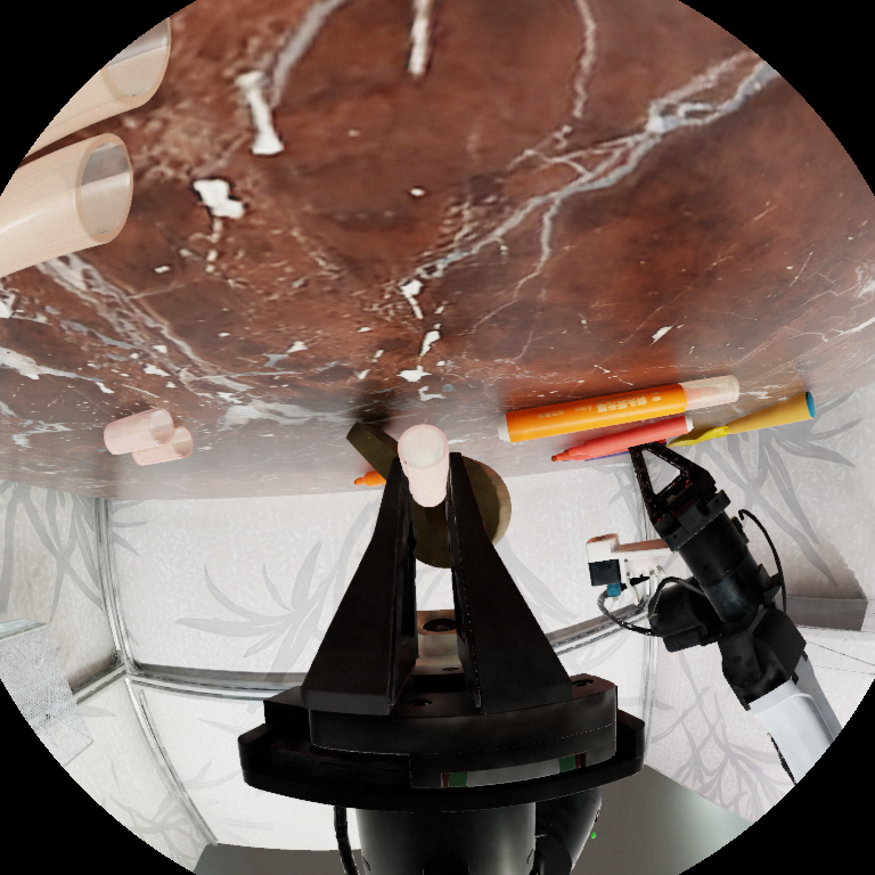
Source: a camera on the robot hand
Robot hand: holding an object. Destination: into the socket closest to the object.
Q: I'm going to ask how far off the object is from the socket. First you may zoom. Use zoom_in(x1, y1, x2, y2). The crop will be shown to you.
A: zoom_in(340, 410, 490, 560)
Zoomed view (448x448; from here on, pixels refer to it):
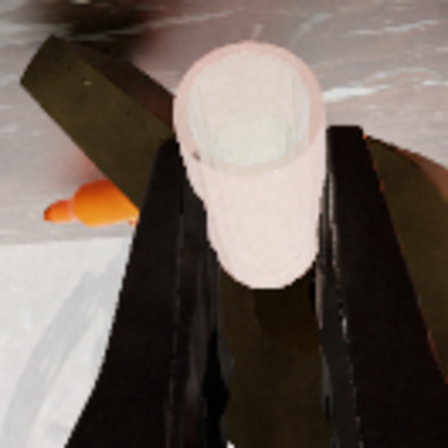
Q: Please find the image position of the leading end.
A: (266, 234)
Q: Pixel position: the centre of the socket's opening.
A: (306, 300)
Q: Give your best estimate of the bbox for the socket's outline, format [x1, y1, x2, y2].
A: [253, 244, 360, 357]
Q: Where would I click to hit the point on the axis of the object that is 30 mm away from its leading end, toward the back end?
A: (251, 133)
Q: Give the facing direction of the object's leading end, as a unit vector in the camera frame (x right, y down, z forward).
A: [0.03, 0.47, 0.88]
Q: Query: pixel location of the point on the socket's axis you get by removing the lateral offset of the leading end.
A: (280, 304)
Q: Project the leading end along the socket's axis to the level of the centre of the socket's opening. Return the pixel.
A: (293, 235)
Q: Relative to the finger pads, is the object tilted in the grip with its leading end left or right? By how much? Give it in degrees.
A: 0°
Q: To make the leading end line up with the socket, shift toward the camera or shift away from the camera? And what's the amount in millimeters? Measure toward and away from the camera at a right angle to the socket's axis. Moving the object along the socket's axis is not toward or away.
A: Toward, 1.5 mm
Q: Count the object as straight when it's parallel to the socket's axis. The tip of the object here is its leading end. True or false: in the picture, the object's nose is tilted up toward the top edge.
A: False
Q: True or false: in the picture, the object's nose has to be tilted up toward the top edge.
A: True
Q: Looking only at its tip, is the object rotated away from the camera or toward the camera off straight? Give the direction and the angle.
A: Away from the camera, 21°
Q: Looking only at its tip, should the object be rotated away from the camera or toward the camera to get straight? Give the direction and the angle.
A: Toward the camera, 21°
